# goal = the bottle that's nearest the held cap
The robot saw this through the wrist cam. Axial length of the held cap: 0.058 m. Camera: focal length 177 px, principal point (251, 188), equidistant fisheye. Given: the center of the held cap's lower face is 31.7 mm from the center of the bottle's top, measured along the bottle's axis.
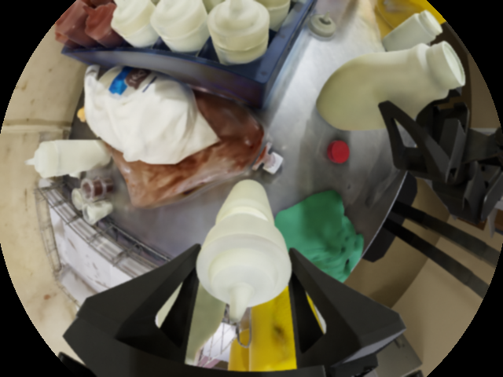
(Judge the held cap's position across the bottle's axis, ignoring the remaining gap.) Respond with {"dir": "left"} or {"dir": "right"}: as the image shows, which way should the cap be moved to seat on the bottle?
{"dir": "left"}
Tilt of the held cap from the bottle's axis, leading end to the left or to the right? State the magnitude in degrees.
0°
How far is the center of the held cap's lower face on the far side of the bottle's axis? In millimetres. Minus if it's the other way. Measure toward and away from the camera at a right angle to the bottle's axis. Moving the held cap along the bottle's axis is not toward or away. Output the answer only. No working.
-7.5
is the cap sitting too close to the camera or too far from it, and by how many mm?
too close to the camera, 7.5 mm
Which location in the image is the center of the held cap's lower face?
(244, 253)
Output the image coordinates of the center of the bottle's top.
(243, 240)
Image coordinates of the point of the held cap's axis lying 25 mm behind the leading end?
(243, 277)
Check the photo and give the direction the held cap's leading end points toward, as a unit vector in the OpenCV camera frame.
[0.00, -0.20, 0.98]
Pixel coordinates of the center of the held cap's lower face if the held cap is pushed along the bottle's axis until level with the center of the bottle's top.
(246, 232)
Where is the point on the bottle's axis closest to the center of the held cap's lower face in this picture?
(240, 261)
